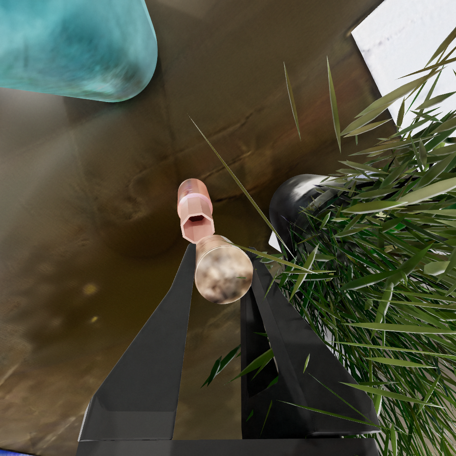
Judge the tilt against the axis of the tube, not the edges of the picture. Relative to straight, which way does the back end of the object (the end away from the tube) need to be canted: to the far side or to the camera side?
Far side

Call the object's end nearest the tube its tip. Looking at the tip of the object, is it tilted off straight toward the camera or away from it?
Away

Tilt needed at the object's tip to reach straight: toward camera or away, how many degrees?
Toward, 17°

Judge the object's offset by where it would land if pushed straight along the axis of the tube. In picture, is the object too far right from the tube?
Yes

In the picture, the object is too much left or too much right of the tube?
Too much right

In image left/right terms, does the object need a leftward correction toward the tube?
Yes

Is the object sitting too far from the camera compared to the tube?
Yes

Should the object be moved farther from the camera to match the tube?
No

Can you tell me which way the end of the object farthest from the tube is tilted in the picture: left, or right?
Right
